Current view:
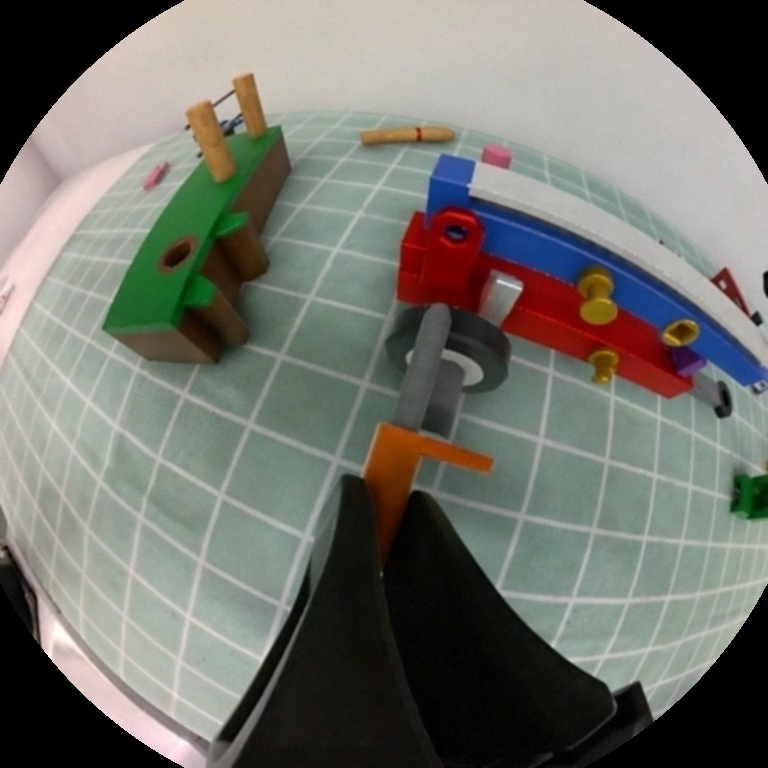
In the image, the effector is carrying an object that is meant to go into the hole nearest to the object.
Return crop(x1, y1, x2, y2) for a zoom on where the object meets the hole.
crop(310, 190, 540, 420)
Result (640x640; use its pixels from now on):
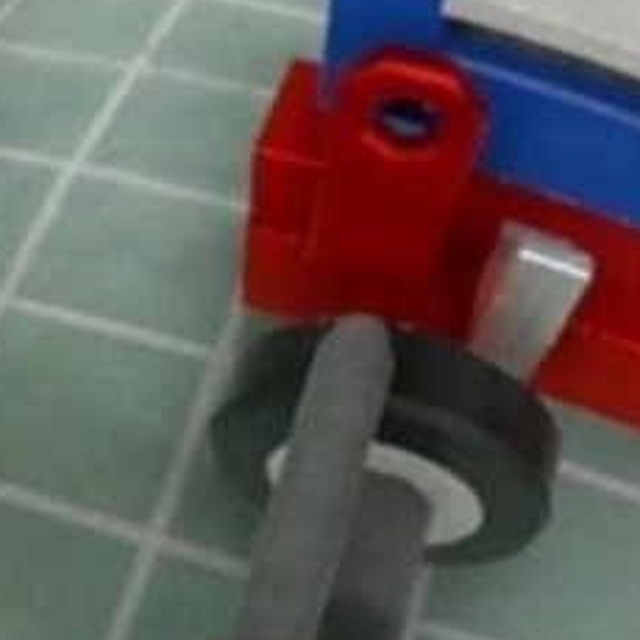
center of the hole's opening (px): (403, 129)
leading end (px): (365, 324)
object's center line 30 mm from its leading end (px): (283, 595)
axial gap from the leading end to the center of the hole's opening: 29 mm
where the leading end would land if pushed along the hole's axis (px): (411, 147)
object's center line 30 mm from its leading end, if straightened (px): (290, 586)
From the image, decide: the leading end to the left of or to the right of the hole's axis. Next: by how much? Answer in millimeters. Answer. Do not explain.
right, 2 mm
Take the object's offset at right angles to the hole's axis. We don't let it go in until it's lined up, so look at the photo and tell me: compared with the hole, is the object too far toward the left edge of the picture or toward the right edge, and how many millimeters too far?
Toward the right edge, 2 mm
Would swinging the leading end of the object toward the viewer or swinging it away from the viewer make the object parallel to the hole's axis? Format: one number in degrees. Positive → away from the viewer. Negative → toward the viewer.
9.1
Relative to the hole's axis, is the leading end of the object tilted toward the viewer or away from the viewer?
toward
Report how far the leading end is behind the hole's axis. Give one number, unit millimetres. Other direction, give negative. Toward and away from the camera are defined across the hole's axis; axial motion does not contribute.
3
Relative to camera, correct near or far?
Near
